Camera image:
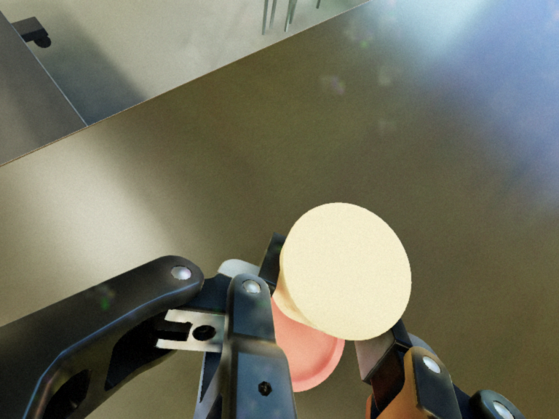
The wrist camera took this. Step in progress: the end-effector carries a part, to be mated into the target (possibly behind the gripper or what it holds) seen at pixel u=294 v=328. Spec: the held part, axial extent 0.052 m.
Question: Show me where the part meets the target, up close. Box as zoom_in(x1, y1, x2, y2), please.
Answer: zoom_in(180, 139, 460, 419)
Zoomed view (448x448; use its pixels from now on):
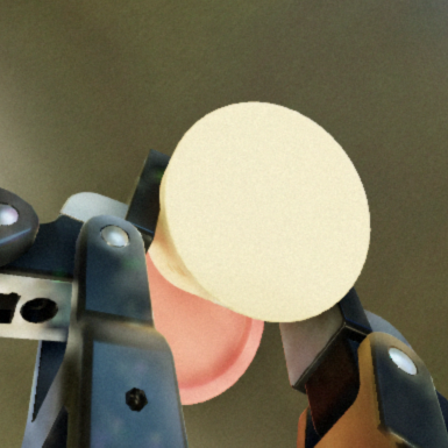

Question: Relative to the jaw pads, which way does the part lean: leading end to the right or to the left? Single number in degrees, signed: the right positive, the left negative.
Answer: 0

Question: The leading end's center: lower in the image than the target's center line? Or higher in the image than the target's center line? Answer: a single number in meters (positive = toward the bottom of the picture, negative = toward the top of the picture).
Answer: -0.0215

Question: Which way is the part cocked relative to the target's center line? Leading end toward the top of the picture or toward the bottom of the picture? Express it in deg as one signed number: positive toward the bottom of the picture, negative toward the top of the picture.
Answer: 3

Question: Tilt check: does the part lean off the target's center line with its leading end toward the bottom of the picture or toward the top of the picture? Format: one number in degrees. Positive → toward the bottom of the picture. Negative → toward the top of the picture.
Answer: 3

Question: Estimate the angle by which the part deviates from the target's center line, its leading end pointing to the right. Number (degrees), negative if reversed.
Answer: -2

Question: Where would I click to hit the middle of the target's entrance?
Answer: (182, 303)

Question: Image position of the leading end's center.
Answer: (201, 231)

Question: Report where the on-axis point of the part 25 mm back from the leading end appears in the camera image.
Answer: (227, 219)

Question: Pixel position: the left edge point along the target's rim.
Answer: (108, 304)

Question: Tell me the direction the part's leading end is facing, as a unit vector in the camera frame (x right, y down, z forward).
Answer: [-0.19, 0.38, 0.91]

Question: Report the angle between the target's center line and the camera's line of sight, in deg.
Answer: 13 deg

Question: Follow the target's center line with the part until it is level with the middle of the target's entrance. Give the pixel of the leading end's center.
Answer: (199, 231)
